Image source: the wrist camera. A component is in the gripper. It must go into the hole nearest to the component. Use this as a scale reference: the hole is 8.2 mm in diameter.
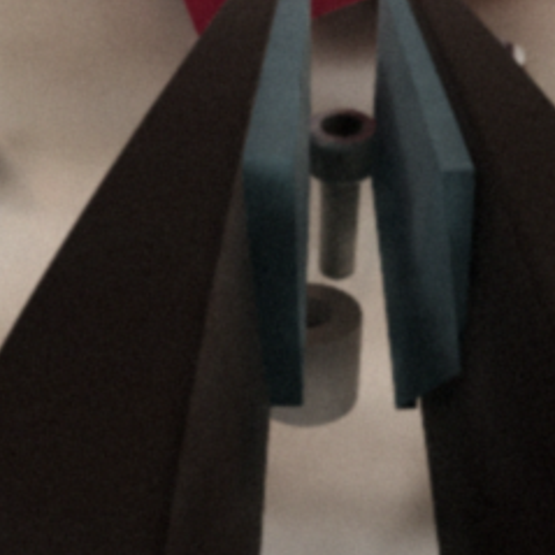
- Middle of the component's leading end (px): (336, 269)
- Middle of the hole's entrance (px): (304, 311)
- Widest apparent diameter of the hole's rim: 57 px
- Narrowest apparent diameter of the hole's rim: 32 px
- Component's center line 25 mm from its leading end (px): (341, 131)
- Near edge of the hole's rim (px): (304, 328)
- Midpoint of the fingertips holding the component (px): (340, 79)
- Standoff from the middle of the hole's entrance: 3 mm
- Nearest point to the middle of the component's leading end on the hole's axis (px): (304, 296)
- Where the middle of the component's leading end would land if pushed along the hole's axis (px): (336, 283)

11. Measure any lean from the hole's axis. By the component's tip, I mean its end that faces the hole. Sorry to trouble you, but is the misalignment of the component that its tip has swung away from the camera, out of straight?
Yes

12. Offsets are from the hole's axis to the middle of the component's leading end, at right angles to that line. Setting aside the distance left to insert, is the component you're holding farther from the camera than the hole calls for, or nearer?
Farther

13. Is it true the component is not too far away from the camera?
No
